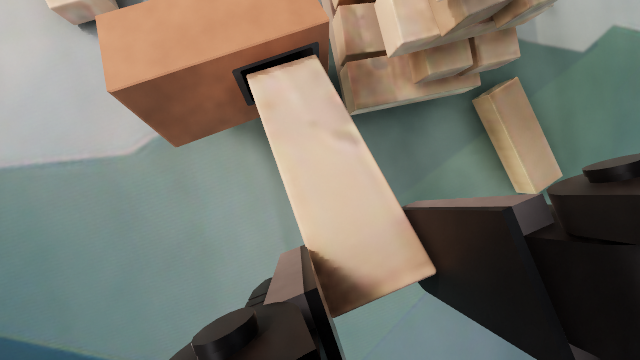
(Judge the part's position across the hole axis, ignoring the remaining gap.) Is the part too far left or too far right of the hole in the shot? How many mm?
Right, 1 mm
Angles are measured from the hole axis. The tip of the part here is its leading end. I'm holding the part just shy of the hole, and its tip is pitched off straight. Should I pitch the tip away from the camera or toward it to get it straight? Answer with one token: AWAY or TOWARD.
TOWARD
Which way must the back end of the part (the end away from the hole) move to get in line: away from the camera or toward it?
Away from the camera
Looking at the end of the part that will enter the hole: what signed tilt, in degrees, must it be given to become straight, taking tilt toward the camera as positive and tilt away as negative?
6°
